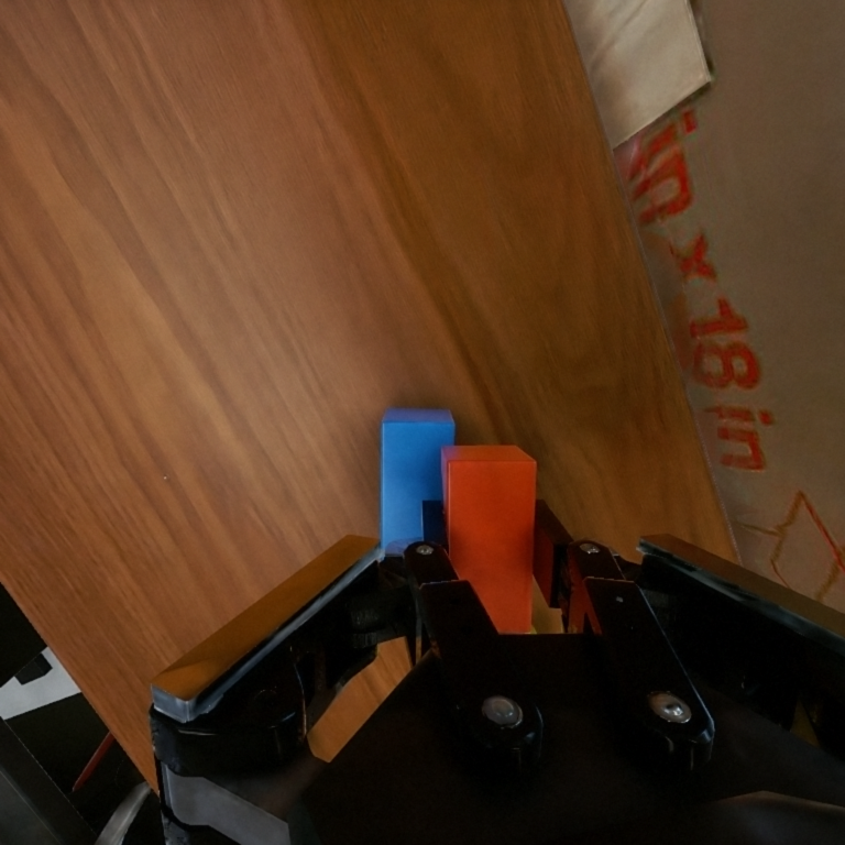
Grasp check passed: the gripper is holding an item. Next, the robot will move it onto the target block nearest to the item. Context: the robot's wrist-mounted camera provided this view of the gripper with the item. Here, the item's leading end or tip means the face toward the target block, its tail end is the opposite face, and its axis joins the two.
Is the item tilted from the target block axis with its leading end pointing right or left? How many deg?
left, 1°
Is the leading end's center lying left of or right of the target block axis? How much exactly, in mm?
right, 22.8 mm
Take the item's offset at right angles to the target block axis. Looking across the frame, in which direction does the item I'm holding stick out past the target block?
To the right.
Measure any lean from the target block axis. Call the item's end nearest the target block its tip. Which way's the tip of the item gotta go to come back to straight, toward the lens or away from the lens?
Toward
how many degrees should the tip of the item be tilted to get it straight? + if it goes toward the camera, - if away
+6°
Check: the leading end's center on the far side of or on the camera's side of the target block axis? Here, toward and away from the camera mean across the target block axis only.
far side
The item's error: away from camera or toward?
Away from the camera.
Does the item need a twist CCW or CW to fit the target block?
It needs a 2° twist CW.
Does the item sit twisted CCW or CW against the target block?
It sits twisted 2° CCW.
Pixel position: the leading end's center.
[477, 519]
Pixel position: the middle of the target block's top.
[416, 495]
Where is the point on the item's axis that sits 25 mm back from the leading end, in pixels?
[487, 544]
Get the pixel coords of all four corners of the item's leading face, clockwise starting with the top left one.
[441, 445], [516, 444], [512, 591], [440, 591]
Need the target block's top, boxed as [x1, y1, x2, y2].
[379, 420, 456, 564]
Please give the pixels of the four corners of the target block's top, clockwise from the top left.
[380, 420], [456, 422], [449, 564], [379, 563]
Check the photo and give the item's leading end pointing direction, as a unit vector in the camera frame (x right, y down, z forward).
[-0.01, -0.12, 0.99]
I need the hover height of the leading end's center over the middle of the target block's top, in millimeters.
4.4 mm
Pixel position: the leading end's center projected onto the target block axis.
[416, 499]
